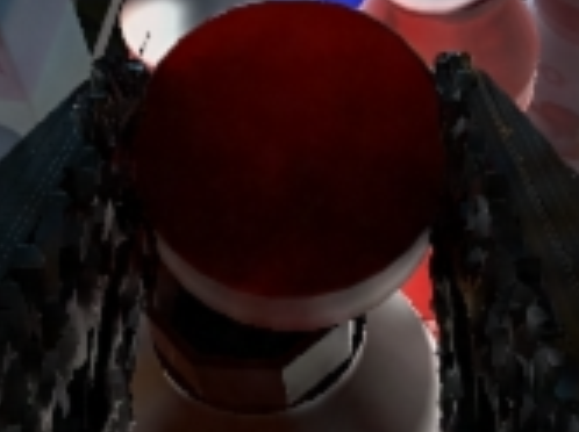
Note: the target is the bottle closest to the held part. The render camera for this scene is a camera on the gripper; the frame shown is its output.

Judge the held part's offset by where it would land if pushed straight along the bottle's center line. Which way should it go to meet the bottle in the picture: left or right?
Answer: Left
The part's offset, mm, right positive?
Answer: 6.7 mm
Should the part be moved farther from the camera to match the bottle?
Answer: No
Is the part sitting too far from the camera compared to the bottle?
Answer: Yes
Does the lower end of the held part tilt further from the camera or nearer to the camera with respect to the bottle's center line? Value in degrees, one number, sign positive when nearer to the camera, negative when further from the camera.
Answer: -19
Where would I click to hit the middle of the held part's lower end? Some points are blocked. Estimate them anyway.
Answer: (293, 182)
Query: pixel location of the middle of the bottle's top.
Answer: (246, 275)
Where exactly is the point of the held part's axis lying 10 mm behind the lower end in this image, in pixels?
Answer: (292, 156)
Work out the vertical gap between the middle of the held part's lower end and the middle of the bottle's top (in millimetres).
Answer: 15.9
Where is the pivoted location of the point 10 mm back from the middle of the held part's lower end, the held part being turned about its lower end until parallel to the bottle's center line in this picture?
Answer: (286, 126)
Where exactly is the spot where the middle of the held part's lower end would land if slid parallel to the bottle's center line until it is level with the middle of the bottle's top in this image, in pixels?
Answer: (303, 256)
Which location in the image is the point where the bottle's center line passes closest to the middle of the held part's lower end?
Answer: (230, 203)
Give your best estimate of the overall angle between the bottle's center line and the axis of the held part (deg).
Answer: 19
